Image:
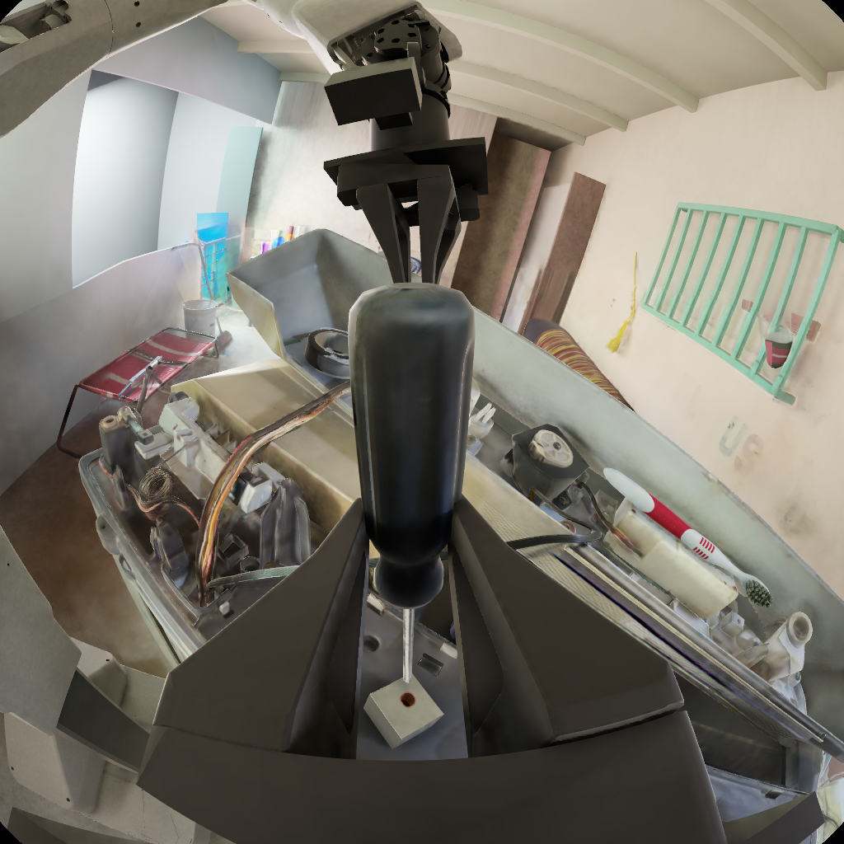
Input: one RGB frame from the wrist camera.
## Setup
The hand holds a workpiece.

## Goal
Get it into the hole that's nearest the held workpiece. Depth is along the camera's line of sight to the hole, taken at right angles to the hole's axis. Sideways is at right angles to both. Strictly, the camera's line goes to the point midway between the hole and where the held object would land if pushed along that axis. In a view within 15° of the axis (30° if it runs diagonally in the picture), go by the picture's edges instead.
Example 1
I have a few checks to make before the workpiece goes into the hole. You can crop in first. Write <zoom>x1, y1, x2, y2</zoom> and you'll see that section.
<zoom>360, 640, 460, 740</zoom>
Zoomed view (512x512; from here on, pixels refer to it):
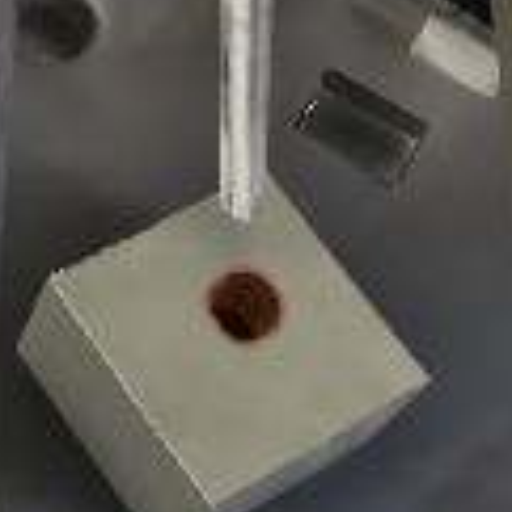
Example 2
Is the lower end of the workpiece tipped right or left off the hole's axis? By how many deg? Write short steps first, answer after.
Lower end at [242, 221]
30 mm back along its center line: [239, 95]
If it were straight, that would be at [315, 104]
The difference has a component of 67.5 px left
At about 11.51 px/mm, that's 67.5 / 11.51 = 5.9 mm
Its upper end leans asin(5.9 / 30) = 11° that way, so its lower end points right
So: right, 11 degrees
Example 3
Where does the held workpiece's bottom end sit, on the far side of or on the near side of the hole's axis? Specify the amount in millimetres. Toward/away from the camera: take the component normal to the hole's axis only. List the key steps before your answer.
Lower end at [242, 221], hole at [245, 305]
Gap along the axis ≈ 0.7 mm
Pushed straight in, it lands at [240, 223]
Its miss has a component of 69.5 px to the far side
Scale that way ≈ 8.99 px/mm
Offset = 69.5 / 8.99 = 7.7 mm
So: far side, 7.7 mm
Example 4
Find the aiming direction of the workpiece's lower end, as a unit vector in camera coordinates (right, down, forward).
[-0.02, 0.86, 0.50]
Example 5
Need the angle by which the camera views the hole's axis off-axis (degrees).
22 degrees
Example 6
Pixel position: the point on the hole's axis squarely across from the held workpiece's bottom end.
[246, 303]
